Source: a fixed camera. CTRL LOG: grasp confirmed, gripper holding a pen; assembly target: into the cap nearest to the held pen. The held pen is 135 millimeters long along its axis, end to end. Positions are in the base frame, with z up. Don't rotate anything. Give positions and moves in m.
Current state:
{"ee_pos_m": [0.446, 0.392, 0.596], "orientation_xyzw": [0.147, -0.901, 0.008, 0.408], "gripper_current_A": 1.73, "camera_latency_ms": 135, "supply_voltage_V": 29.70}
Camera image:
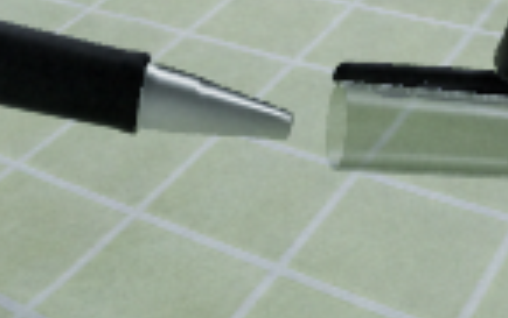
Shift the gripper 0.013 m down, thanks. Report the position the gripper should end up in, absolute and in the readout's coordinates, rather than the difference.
[0.446, 0.392, 0.583]
